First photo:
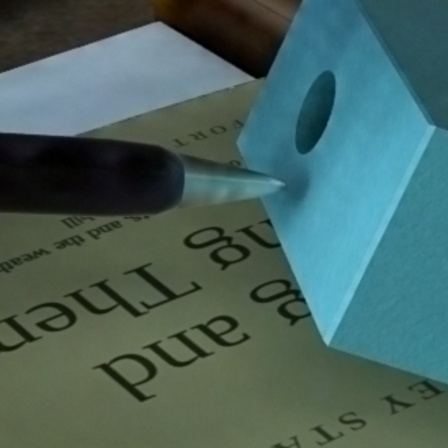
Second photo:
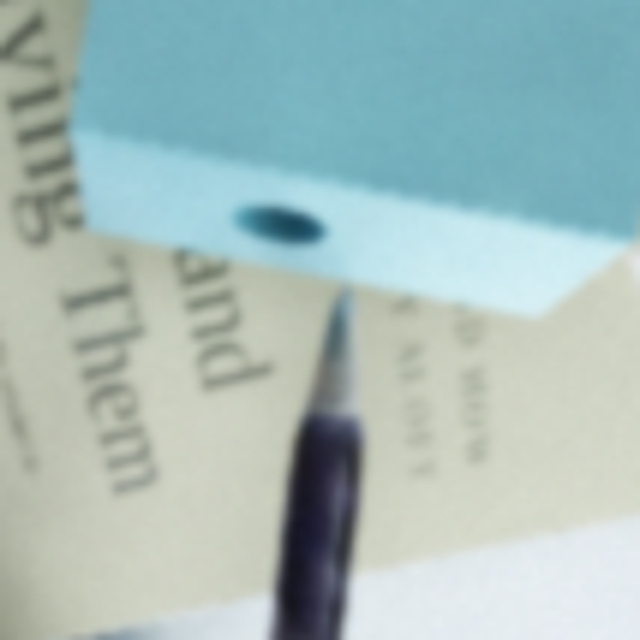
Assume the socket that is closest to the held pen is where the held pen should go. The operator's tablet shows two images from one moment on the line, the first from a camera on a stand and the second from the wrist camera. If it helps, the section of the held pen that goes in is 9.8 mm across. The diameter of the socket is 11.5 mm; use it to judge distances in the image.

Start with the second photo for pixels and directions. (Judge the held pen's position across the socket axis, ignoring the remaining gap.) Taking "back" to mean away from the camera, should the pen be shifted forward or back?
forward
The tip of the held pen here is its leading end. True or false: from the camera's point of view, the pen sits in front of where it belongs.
False
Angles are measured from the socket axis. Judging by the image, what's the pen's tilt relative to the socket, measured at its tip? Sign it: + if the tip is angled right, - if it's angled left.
-6°
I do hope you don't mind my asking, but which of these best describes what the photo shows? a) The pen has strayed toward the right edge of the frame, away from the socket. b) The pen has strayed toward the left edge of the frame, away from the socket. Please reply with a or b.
a
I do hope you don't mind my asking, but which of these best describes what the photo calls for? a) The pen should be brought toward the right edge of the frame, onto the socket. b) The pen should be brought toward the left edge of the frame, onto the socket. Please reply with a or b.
b
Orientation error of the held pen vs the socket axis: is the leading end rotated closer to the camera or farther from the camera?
Closer
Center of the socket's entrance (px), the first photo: (315, 112)
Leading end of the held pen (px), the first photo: (286, 186)
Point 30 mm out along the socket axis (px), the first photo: (103, 39)
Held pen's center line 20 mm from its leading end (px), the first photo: (137, 179)
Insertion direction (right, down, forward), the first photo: [0.90, 0.29, 0.33]
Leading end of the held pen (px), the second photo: (346, 286)
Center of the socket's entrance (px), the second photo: (278, 225)
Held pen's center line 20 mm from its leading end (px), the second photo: (327, 453)
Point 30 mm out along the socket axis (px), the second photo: (228, 486)
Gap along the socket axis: 3.0 mm
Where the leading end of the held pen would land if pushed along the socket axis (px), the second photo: (351, 261)
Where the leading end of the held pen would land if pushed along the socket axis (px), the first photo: (307, 193)
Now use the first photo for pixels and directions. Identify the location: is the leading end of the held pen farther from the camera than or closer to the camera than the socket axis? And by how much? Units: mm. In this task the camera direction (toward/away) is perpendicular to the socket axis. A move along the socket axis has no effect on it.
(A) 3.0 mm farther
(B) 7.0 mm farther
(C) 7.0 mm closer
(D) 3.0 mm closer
C
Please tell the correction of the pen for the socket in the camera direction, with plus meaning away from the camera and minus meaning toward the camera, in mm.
+7.0 mm
